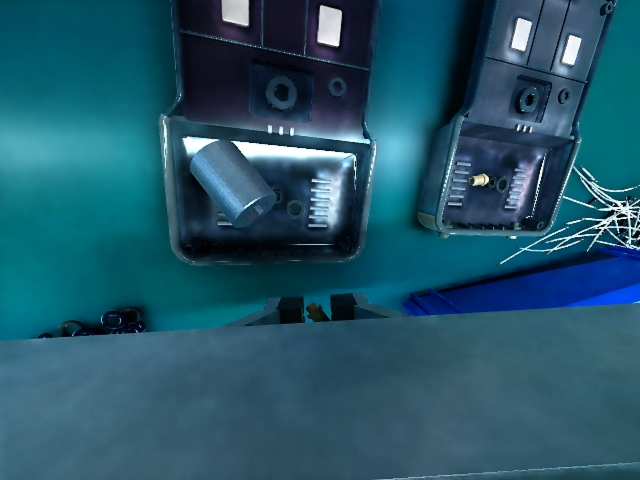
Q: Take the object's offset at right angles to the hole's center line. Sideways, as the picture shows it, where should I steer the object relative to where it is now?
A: Further right
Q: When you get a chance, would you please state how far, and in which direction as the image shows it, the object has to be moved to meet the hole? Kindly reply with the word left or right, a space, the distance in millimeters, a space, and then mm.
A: right 6.9 mm
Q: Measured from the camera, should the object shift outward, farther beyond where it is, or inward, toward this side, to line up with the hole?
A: Inward
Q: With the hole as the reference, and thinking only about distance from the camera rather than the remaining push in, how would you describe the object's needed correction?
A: Closer to the camera
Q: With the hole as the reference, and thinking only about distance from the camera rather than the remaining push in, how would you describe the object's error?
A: Further from the camera than the target
